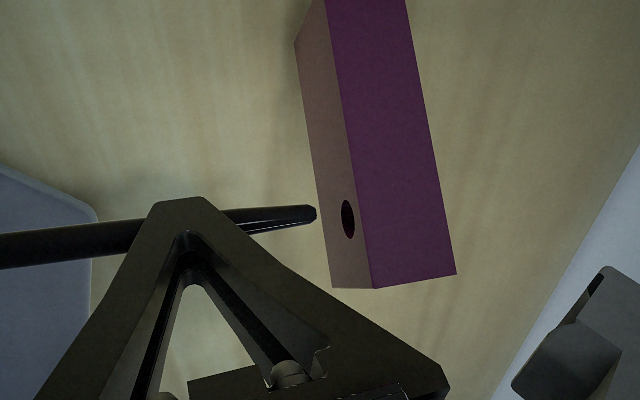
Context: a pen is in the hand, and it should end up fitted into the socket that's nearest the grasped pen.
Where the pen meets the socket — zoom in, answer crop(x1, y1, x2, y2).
crop(240, 120, 410, 290)
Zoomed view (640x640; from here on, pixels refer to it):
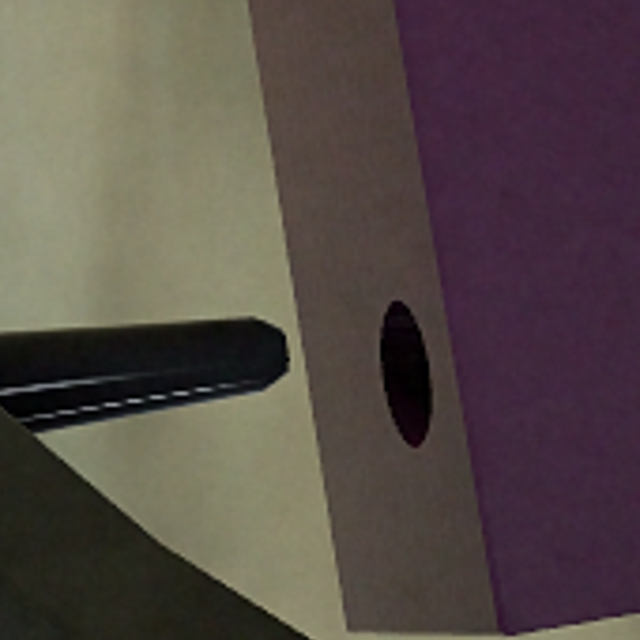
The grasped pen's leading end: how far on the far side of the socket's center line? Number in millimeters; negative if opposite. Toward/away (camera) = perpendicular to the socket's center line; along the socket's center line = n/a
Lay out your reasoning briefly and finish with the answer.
Leading end at [282, 351], socket at [405, 374]
Gap along the axis ≈ 10.9 mm
Pushed straight in, it lands at [416, 334]
Its miss has a component of 16.8 px toward the camera
Scale that way ≈ 4.13 px/mm
Offset = 16.8 / 4.13 = 4.1 mm
Answer: -4.1
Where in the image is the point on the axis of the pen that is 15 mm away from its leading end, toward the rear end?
[89, 374]
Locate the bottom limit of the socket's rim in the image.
[415, 447]
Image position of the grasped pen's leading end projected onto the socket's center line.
[274, 391]
